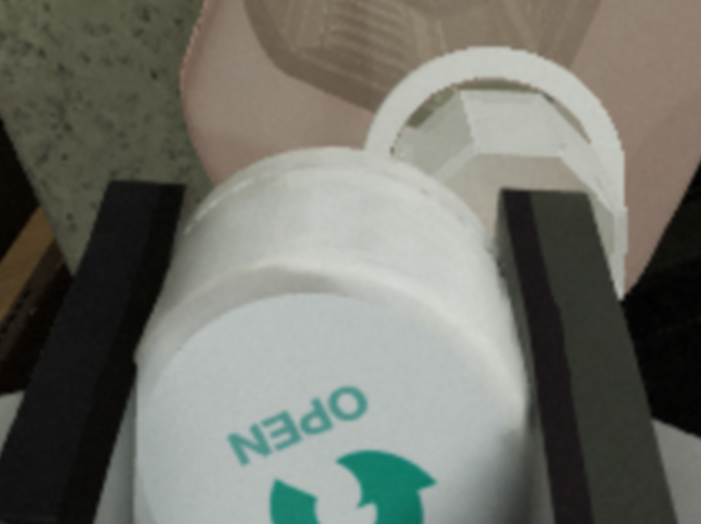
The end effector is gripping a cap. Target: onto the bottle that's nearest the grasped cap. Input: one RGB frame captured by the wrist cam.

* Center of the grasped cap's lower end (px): [337, 315]
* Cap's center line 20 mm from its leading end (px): [331, 454]
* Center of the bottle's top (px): [514, 247]
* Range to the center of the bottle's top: 13.0 cm
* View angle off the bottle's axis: 26°

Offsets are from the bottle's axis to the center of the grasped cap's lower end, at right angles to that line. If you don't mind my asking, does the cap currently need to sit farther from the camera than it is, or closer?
farther

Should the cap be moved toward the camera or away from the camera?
away from the camera

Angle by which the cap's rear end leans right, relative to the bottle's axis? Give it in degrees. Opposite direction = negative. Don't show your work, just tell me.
1

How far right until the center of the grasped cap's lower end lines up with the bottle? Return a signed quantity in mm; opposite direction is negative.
17.7

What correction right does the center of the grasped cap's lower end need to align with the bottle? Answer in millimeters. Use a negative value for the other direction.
17.7
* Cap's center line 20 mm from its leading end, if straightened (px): [328, 458]
